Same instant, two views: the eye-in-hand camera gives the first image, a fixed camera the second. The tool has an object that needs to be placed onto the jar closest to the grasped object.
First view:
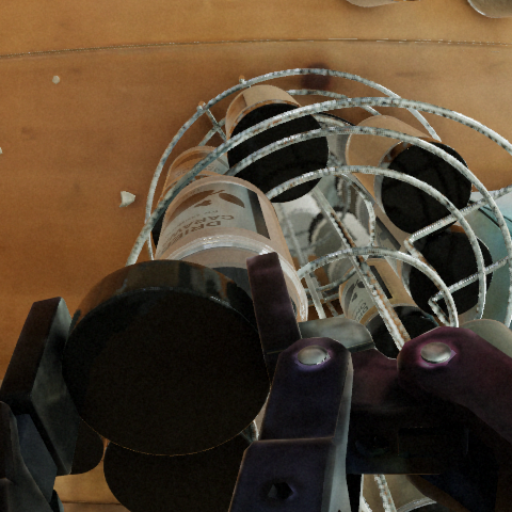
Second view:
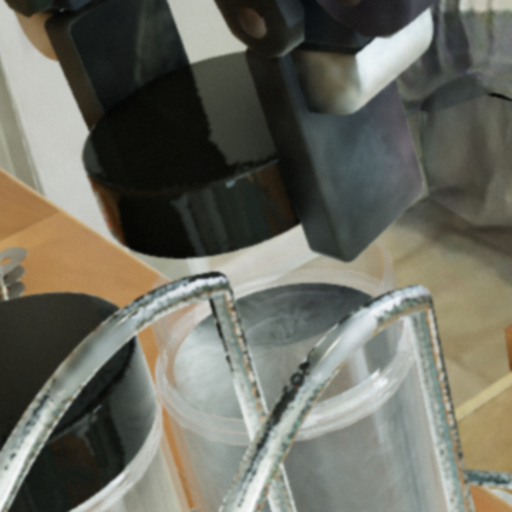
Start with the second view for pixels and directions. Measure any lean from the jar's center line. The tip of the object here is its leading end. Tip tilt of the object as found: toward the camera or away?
As found, the tip is tilted 5° away from the camera.
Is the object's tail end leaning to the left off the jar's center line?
Yes
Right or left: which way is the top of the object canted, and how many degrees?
Left, 4 degrees
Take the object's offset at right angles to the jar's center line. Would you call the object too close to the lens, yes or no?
No
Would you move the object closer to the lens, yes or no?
Yes
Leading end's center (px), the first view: x=167, y=347
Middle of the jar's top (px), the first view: x=226, y=338
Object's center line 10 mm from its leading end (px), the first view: x=166, y=373
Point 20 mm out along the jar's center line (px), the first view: x=228, y=381
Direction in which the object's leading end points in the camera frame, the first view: [-0.06, -0.36, 0.93]
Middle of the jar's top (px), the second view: x=267, y=279
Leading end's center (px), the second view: x=230, y=177
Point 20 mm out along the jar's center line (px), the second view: x=240, y=169
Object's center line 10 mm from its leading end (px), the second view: x=213, y=126
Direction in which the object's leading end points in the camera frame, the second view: [0.28, 0.85, 0.45]
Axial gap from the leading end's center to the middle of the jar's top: 13 mm
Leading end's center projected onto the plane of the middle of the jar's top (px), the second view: x=246, y=241
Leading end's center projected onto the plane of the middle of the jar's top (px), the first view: x=171, y=322
